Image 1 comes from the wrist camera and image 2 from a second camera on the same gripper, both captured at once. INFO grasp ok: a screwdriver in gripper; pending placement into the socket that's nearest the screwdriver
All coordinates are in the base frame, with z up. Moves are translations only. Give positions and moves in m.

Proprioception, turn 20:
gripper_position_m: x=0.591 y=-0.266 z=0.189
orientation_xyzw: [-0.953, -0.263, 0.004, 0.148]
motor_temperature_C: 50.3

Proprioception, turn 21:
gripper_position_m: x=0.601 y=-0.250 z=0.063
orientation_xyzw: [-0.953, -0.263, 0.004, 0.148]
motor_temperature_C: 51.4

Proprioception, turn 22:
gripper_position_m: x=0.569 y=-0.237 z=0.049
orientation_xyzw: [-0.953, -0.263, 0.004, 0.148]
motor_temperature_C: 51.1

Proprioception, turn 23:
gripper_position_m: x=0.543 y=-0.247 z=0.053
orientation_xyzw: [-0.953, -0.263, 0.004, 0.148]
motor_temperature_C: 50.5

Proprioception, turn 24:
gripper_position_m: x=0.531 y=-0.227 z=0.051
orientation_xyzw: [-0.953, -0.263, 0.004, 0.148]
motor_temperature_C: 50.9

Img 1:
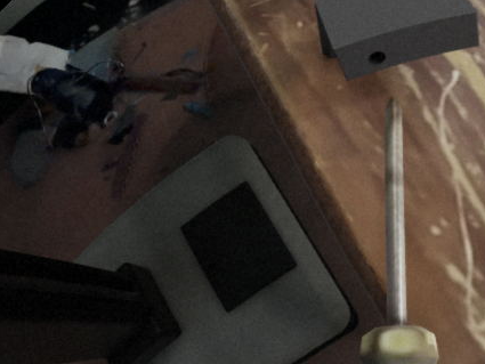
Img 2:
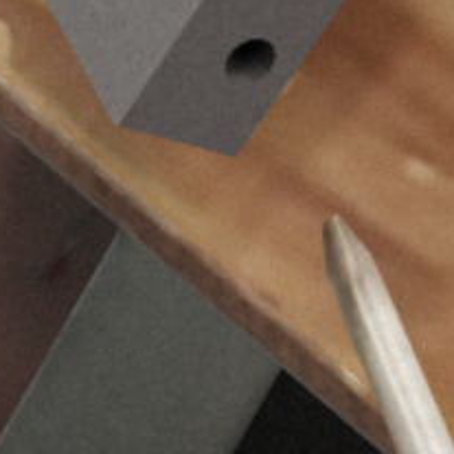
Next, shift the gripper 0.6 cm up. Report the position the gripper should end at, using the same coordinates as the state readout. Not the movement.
x=0.531 y=-0.227 z=0.057
